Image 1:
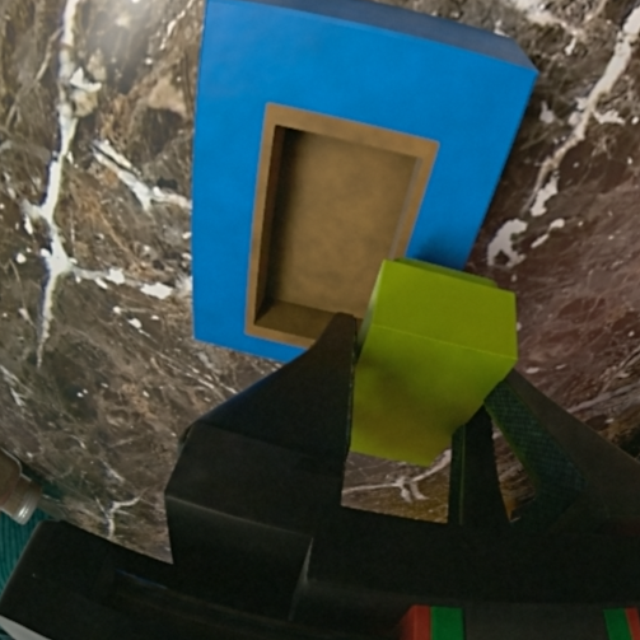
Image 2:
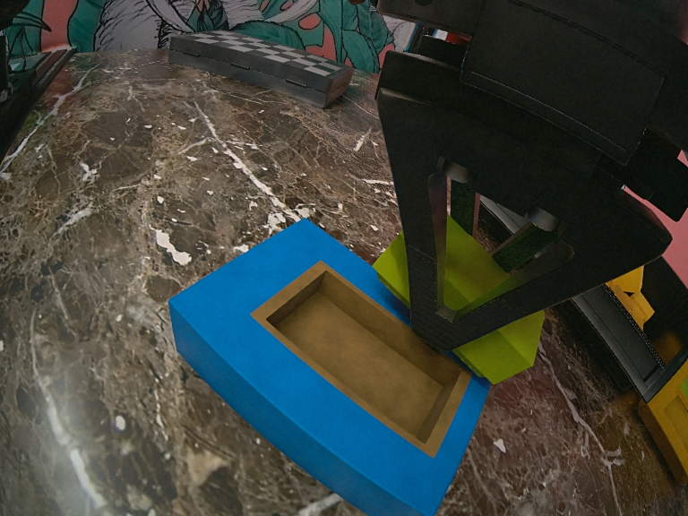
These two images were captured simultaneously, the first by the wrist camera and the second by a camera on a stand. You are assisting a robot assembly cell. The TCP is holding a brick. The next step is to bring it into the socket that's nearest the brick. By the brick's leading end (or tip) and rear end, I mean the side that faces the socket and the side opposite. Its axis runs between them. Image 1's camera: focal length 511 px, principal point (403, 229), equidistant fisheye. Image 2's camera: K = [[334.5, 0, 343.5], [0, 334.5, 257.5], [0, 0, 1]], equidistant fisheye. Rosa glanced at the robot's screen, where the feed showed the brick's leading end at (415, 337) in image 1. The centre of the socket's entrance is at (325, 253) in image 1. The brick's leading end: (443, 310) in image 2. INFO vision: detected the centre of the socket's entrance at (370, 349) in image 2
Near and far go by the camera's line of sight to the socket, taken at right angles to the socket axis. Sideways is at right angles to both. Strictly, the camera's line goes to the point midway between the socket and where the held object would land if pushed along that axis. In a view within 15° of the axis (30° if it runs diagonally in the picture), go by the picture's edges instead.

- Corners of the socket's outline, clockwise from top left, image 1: (274, 123), (423, 158), (365, 350), (253, 325)
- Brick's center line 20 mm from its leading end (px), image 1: (407, 399)
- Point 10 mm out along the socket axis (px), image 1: (318, 276)
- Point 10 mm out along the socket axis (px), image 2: (382, 335)
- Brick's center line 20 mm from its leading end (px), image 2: (476, 283)
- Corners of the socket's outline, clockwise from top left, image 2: (265, 319), (326, 269), (461, 371), (425, 444)
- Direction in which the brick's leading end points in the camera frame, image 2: [-0.41, 0.57, 0.71]
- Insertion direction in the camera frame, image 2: [-0.31, 0.69, 0.66]
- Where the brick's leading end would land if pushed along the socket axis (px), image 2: (430, 325)
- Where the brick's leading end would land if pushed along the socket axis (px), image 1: (416, 311)
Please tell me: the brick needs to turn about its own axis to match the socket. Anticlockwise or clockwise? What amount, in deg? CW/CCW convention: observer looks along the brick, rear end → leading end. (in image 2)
Anticlockwise, 1°
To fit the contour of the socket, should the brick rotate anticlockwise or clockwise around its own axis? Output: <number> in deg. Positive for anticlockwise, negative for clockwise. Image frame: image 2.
1
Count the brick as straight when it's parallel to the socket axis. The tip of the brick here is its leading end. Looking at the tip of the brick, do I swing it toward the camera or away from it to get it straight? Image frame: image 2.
Toward
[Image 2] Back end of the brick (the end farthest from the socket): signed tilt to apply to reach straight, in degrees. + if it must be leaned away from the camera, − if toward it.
2°
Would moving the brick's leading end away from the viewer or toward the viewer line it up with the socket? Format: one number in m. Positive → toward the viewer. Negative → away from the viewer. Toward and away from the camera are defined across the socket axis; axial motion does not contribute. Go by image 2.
0.0299
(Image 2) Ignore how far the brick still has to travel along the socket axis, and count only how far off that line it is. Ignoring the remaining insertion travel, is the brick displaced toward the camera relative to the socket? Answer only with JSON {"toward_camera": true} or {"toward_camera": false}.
{"toward_camera": false}
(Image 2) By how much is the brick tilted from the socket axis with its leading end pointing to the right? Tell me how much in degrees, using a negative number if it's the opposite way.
-9
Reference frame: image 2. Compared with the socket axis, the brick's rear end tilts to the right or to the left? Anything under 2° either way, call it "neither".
Right
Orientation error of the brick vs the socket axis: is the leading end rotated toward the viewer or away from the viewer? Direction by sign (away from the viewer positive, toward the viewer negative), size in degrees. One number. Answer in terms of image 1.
-8
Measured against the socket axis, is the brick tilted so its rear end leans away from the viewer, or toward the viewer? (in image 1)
Away
